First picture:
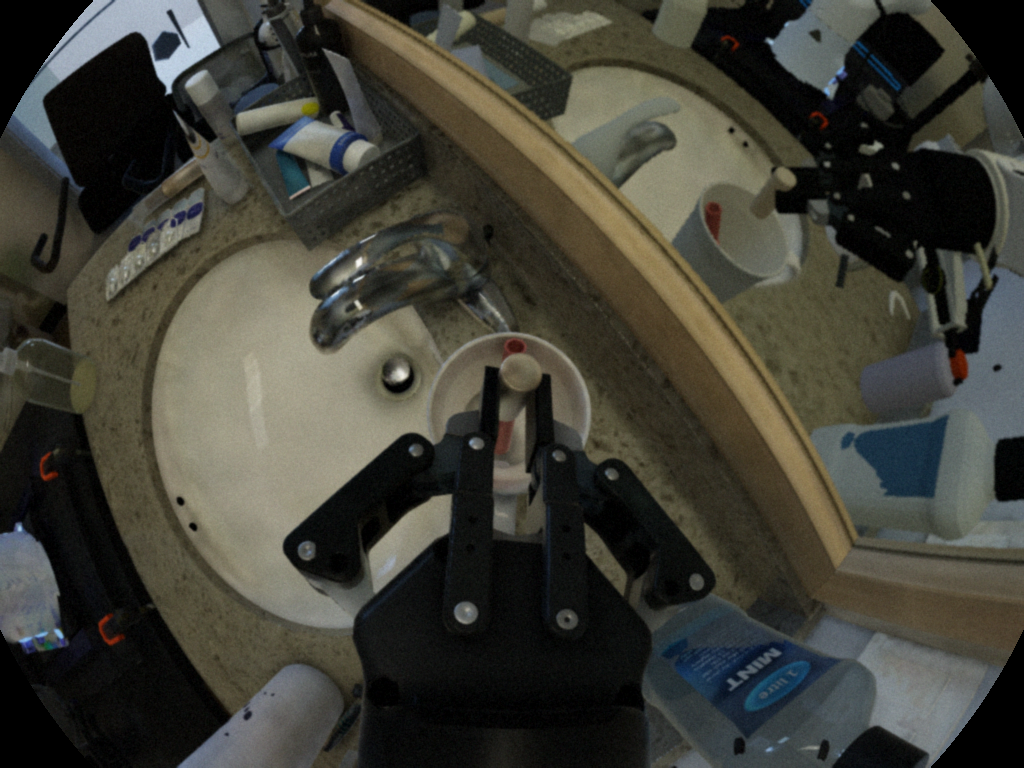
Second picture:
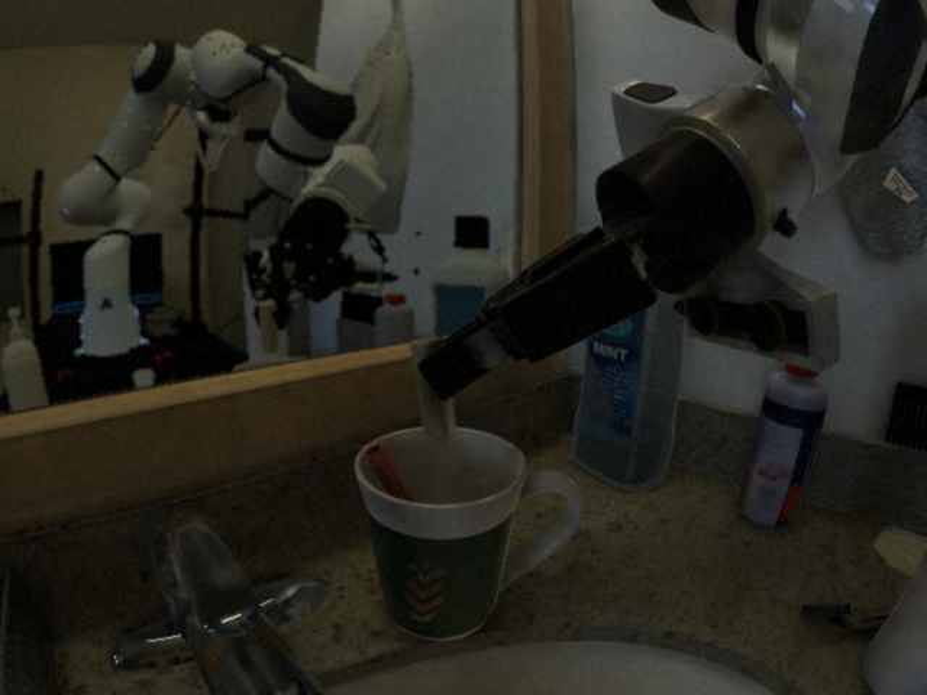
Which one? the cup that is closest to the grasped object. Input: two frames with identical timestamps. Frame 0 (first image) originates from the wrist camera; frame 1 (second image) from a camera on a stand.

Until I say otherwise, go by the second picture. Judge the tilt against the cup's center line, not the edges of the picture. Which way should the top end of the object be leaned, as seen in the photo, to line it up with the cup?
Right
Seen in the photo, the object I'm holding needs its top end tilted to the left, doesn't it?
No
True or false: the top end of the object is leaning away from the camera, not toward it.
True
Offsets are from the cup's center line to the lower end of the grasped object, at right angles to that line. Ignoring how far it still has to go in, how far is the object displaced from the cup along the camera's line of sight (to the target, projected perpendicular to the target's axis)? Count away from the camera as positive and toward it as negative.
-4 mm
